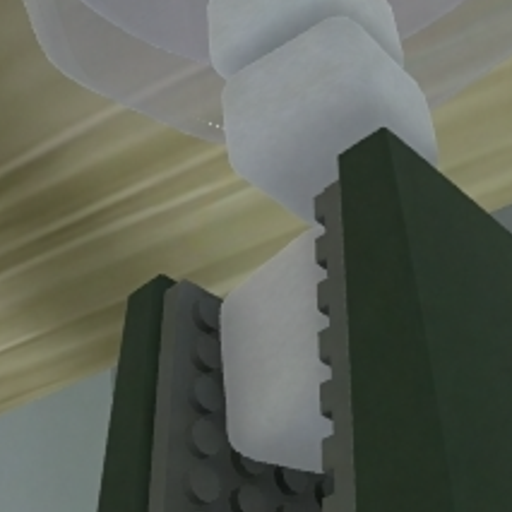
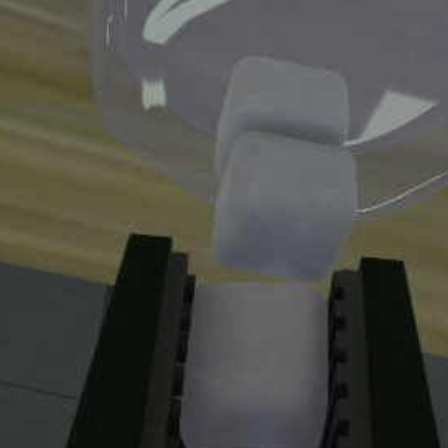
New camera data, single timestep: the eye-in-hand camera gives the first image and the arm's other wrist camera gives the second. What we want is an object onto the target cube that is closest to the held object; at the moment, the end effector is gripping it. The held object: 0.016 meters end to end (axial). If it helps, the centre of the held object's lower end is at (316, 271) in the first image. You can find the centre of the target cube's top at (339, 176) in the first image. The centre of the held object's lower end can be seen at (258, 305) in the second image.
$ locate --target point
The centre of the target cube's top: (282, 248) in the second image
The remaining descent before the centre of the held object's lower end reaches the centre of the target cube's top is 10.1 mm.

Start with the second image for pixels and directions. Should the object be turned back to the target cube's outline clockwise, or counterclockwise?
clockwise
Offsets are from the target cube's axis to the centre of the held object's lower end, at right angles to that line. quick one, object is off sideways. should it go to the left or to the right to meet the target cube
to the right
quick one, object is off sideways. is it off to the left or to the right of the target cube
to the left
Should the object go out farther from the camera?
Yes
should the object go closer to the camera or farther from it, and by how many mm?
farther from the camera, 2.3 mm
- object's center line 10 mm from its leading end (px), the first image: (329, 373)
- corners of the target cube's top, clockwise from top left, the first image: (226, 174), (362, 99), (444, 179), (319, 240)
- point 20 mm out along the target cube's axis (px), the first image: (372, 365)
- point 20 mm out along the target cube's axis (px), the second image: (278, 394)
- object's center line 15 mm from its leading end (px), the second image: (251, 425)
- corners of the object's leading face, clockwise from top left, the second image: (185, 273), (324, 274), (326, 335), (197, 333)
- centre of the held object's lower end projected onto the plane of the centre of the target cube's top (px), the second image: (261, 236)
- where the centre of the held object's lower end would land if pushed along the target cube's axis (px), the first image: (302, 182)
